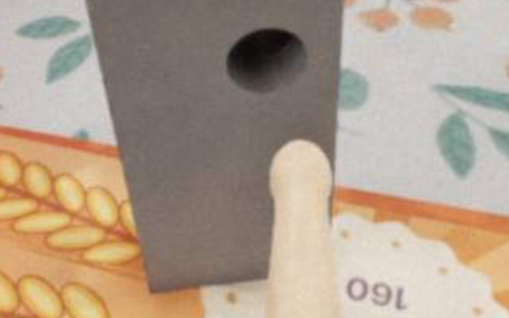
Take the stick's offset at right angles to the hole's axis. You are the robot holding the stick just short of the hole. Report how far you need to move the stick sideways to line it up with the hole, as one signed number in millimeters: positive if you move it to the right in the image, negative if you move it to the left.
-3 mm
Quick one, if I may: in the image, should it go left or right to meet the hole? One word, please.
left
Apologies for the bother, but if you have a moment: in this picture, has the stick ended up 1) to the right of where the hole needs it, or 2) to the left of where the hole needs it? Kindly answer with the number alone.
1
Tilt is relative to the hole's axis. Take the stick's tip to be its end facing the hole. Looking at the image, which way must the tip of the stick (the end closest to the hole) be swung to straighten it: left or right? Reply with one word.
left
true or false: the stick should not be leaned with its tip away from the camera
false
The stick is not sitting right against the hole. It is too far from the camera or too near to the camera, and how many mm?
Too far from the camera, by 6 mm.
